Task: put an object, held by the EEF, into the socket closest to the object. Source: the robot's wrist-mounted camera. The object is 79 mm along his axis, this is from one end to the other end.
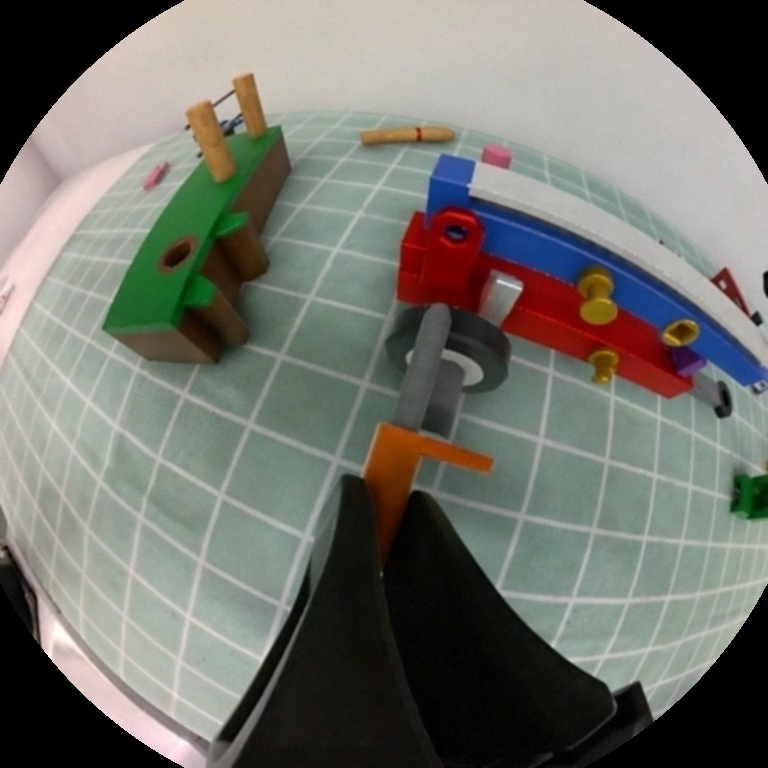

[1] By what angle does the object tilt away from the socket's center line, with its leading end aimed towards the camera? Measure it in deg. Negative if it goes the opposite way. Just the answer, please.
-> 9

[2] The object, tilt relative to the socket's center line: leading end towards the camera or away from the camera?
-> Towards

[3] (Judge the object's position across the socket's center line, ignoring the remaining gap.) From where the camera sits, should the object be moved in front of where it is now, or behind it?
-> in front

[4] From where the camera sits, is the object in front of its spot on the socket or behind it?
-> behind
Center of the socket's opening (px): (454, 236)
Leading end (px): (441, 306)
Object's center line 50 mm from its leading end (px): (388, 474)
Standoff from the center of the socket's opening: 29.2 mm
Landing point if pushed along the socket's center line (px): (457, 243)
